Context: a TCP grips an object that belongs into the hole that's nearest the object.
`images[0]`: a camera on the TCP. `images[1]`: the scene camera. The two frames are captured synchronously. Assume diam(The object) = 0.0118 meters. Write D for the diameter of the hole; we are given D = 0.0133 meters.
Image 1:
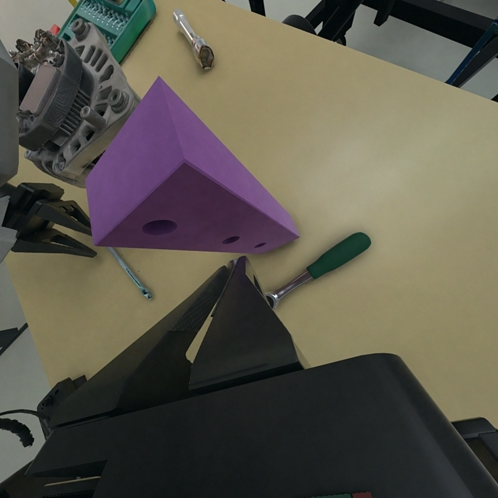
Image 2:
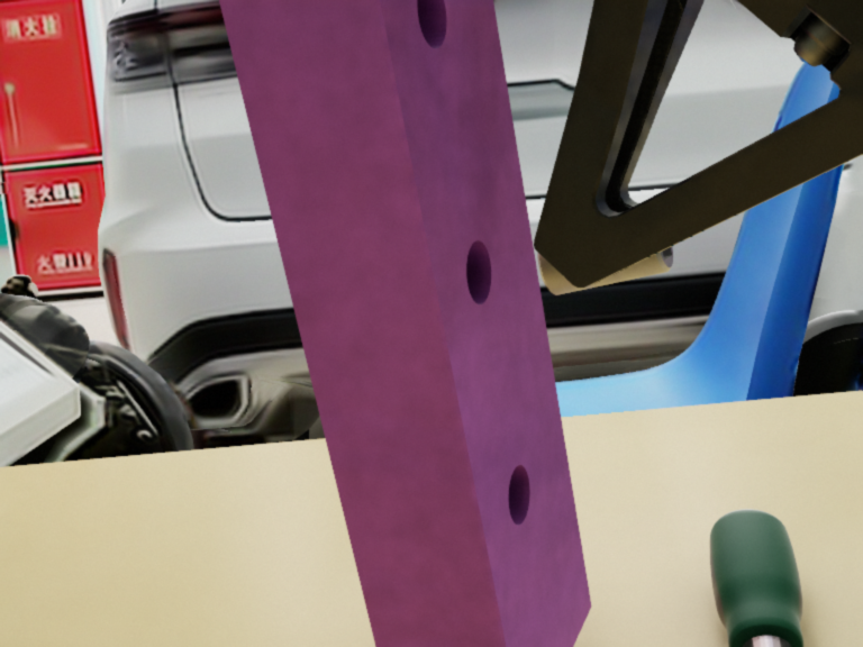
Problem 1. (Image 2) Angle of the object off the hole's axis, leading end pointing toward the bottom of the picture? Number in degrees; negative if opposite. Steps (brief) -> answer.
Leading end at [548, 266]
10 mm back along its center line: [595, 256]
If it were straight, that would be at [596, 265]
The difference has a component of 8.8 px toward the top of the picture
At about 5.11 px/mm, that's 8.8 / 5.11 = 1.7 mm
Its back end leans asin(1.7 / 10) = 10° that way, so its leading end points toward the bottom of the picture
=> 10

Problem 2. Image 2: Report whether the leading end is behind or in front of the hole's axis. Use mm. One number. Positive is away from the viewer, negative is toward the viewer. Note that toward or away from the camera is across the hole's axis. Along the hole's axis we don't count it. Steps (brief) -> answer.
Image 2: leading end at [548, 266], hole at [479, 272]
Image 1: leading end at [234, 261], hole at [230, 240]
Let g be the gap along the axis, d the offset away from image 2's camera, and s the offset downward in image 2
s ≈ -0.7 mm
In image 2 it looks 13.8 mm out along the axis: 0.92 g + 0.39 d = 13.8
In image 1 it looks -2.3 mm across the axis (right is positive): 0.99 d + 0.15 s = -2.3
Solving: g = 15.9 mm, d = -2.2 mm
=> -2.2

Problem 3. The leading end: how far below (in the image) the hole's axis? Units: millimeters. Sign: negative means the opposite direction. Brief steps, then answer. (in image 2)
Leading end at [548, 266], hole at [479, 272]
Gap along the axis ≈ 15.9 mm
Pushed straight in, it lands at [475, 269]
Its miss has a component of 3.4 px toward the top of the picture
Scale that way ≈ 4.86 px/mm
Offset = 3.4 / 4.86 = 0.7 mm
=> -0.7

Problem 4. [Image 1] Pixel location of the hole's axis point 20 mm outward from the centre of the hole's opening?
[239, 266]

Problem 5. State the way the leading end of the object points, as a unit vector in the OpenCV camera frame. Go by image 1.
[-0.29, -0.87, 0.38]

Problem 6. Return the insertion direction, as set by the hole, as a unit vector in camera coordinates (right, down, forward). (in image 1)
[-0.34, -0.92, 0.22]

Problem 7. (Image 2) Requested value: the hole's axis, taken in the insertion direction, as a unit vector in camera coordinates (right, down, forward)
[-0.91, 0.01, 0.42]

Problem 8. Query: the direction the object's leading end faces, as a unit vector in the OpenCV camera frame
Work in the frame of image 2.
[-0.88, 0.18, 0.44]

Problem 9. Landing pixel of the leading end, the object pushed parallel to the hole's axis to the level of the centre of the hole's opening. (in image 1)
[227, 241]
